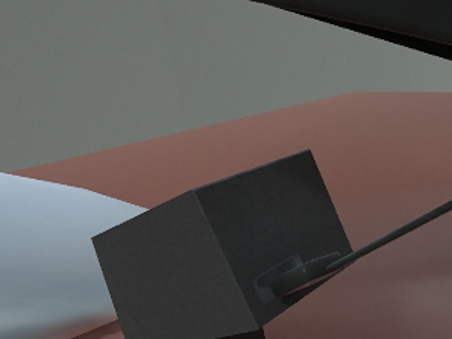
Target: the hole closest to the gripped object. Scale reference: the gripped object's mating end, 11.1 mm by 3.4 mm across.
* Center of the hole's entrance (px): [281, 277]
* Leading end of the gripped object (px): [289, 284]
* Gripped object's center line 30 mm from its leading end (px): [404, 222]
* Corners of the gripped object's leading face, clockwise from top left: [264, 284], [305, 269], [312, 284], [271, 300]
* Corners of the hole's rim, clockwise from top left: [254, 279], [295, 255], [304, 276], [265, 301]
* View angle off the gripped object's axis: 41°
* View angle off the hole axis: 45°
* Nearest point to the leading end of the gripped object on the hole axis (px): [286, 276]
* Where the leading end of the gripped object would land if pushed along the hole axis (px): [283, 285]

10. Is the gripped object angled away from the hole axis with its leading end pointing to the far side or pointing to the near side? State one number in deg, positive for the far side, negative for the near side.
5

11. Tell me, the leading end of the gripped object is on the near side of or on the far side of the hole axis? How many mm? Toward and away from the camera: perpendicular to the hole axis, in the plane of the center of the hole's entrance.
Far side, 0.1 mm

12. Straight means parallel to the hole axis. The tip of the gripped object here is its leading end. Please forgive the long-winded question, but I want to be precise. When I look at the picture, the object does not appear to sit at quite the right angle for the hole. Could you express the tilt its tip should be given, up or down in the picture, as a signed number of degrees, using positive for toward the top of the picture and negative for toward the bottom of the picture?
+9°

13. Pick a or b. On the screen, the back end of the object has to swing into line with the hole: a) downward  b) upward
a

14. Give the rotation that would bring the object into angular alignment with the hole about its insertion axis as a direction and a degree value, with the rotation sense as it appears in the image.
anticlockwise 9 deg

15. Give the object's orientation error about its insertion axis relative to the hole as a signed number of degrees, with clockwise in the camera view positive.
9°
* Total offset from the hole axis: 1.6 mm
